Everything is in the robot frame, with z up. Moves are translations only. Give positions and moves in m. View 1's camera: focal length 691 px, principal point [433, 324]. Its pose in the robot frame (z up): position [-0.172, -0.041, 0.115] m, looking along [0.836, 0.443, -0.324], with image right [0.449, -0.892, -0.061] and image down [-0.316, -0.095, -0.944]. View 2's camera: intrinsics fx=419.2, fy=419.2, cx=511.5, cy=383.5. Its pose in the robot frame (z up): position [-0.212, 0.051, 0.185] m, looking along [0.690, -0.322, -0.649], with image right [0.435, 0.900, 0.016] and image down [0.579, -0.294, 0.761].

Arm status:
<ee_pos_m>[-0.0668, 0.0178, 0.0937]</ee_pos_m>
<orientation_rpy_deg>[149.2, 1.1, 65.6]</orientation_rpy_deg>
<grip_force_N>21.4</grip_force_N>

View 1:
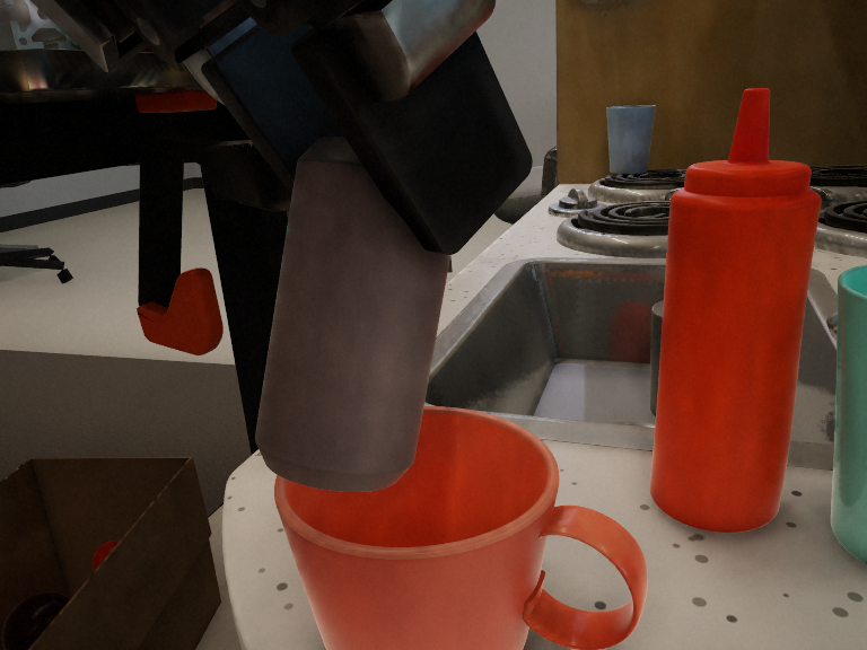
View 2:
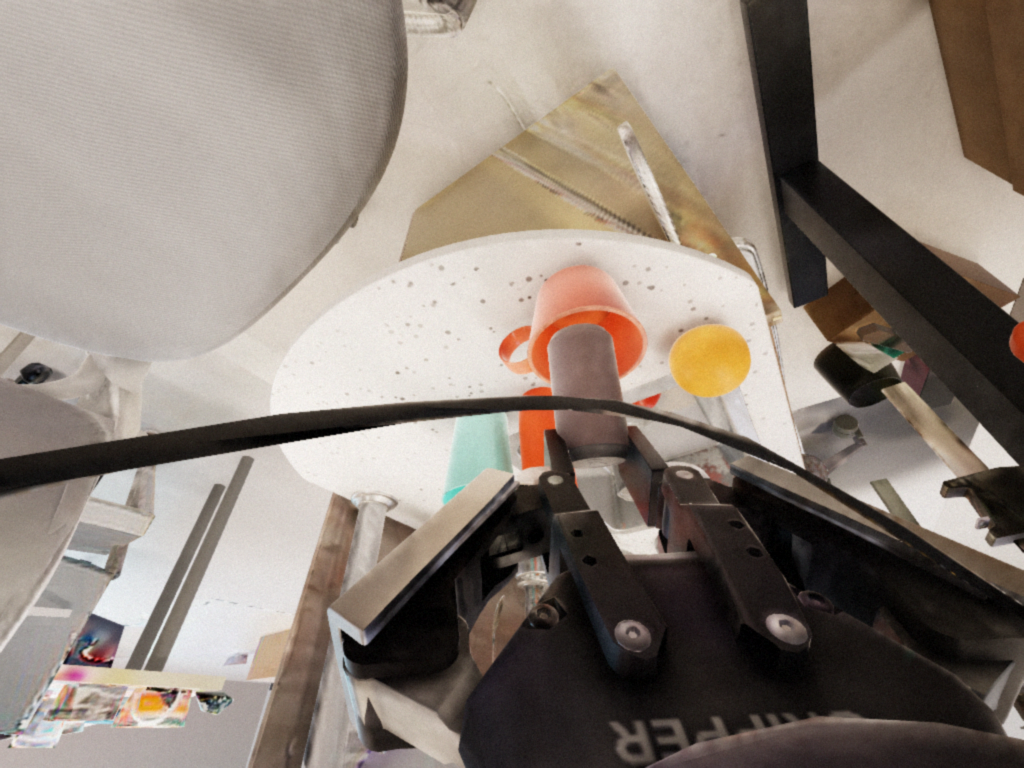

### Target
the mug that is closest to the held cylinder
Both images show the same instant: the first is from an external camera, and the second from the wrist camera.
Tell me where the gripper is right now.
[-0.0668, 0.0178, 0.0937]

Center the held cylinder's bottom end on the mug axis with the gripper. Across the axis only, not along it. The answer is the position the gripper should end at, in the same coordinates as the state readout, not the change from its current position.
[-0.0426, 0.0152, 0.0937]

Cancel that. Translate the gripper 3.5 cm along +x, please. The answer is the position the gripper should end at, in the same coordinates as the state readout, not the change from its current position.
[-0.0318, 0.0178, 0.0937]
